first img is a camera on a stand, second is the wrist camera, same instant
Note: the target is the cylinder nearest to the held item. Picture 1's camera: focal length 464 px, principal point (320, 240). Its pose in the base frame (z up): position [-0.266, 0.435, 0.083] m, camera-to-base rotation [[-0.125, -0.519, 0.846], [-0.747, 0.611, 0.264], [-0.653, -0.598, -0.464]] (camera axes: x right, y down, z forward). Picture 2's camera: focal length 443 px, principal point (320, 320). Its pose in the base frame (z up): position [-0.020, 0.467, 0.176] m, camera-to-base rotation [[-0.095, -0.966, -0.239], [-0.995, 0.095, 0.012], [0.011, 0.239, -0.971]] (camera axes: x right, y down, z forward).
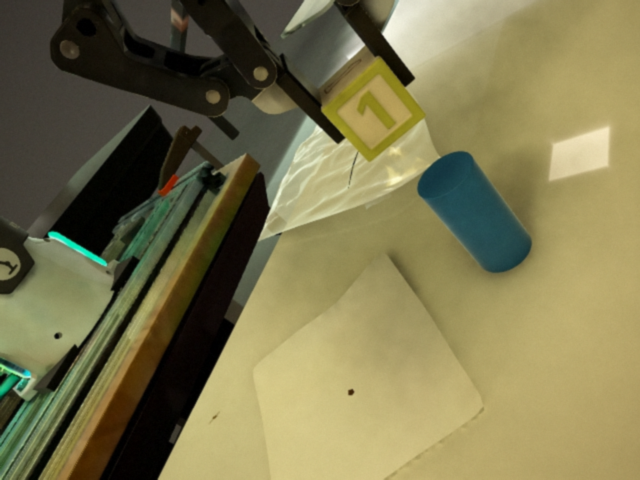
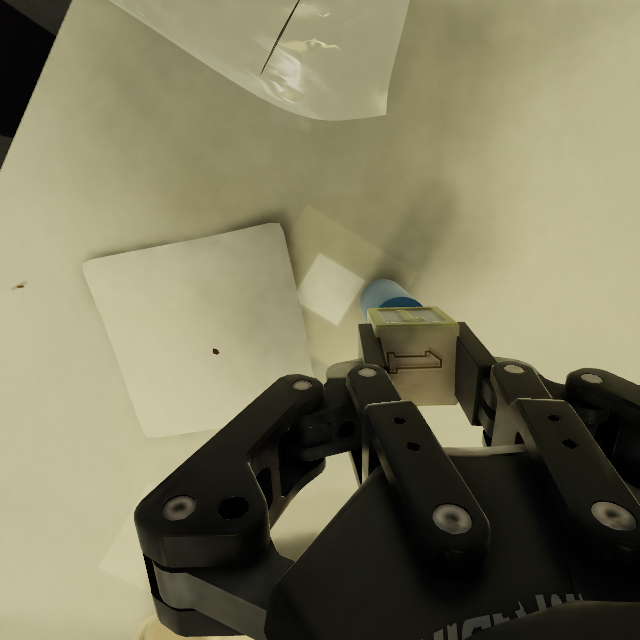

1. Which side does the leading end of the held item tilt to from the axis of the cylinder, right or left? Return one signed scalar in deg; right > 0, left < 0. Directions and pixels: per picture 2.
1

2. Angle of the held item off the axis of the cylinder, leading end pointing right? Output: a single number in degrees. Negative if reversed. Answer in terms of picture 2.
1

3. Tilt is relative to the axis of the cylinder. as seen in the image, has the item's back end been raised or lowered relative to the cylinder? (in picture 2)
it's been raised.

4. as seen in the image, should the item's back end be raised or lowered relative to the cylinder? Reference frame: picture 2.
it should be lowered.

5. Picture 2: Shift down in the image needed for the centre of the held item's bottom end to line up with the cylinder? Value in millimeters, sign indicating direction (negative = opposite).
1.6

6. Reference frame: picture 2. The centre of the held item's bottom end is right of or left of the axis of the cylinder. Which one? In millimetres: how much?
Left, 5.5 mm

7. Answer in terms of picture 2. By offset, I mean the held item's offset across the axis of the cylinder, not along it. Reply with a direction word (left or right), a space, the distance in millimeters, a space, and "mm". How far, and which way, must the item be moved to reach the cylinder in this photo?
right 5.5 mm
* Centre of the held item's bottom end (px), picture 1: (390, 128)
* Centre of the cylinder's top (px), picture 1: (443, 174)
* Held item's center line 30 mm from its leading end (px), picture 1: (345, 75)
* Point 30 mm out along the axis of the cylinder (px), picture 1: (406, 127)
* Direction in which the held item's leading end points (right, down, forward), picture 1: [0.67, 0.60, 0.44]
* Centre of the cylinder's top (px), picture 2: (400, 325)
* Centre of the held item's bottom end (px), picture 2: (402, 342)
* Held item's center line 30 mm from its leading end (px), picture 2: (417, 364)
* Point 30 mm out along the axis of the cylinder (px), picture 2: (413, 343)
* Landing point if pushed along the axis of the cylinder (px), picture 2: (389, 322)
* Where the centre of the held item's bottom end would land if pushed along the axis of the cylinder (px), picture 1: (432, 179)

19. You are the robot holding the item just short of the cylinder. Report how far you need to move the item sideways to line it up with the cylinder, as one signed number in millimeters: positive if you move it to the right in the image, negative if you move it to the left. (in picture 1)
+5.3 mm

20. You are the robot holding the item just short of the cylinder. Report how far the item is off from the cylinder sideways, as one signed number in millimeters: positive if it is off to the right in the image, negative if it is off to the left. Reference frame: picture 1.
-5.3 mm
